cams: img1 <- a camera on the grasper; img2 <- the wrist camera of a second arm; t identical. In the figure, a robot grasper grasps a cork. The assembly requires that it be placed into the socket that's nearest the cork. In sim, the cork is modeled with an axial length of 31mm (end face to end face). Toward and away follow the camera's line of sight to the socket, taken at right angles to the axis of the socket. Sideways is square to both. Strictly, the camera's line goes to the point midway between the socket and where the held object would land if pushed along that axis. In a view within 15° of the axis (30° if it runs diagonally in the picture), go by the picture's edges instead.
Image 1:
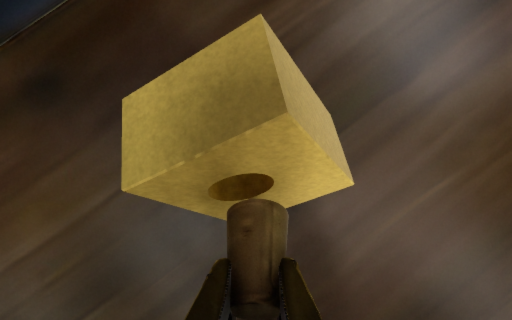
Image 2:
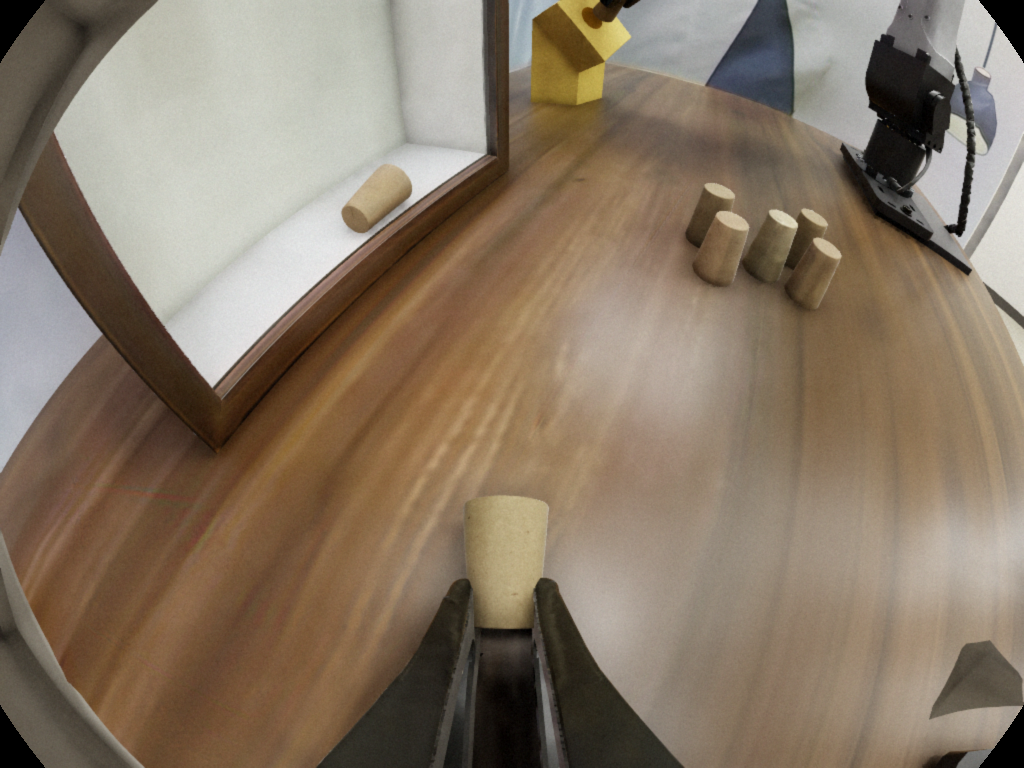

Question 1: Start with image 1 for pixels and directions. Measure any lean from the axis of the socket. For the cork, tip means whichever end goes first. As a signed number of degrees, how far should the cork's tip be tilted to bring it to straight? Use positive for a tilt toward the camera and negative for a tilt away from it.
+15°

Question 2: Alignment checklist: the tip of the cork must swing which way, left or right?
left

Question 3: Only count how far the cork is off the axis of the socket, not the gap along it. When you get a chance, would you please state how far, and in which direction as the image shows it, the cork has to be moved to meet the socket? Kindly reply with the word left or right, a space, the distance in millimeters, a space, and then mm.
left 3.9 mm

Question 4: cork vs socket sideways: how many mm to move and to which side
3.9 mm, left

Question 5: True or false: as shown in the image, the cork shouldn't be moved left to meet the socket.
False
